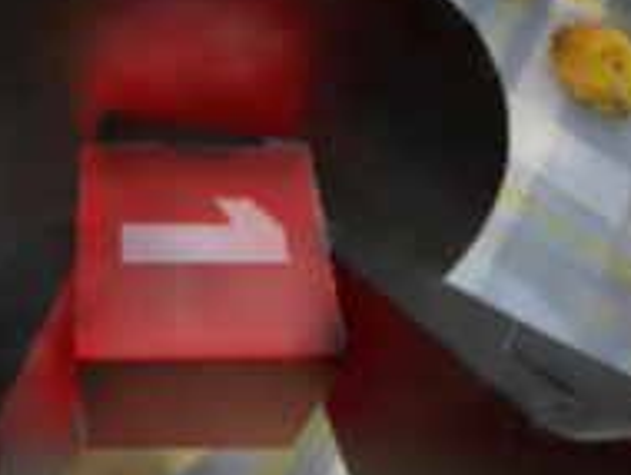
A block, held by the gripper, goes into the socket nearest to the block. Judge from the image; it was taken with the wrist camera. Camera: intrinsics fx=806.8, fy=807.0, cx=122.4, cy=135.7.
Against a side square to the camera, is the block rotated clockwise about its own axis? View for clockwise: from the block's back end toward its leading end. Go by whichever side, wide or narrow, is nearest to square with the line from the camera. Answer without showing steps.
Yes
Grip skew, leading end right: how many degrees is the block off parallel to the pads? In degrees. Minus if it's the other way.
0
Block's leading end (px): [186, 208]
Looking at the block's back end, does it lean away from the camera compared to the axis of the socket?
Yes
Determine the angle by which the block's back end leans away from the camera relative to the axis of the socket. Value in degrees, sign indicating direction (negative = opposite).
+11
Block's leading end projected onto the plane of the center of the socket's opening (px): [185, 191]
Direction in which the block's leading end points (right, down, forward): [-0.01, -0.78, 0.63]
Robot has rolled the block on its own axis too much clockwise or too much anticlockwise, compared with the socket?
anticlockwise
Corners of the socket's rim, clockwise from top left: [101, 108], [313, 144], [247, 283], [65, 256]
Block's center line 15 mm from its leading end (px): [192, 303]
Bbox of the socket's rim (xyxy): [65, 108, 313, 283]
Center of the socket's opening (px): [181, 204]
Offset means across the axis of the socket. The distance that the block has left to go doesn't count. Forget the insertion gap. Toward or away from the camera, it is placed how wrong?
Too much toward the camera
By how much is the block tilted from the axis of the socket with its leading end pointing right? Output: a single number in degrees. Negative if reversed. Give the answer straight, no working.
0
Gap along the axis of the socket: 3.5 mm
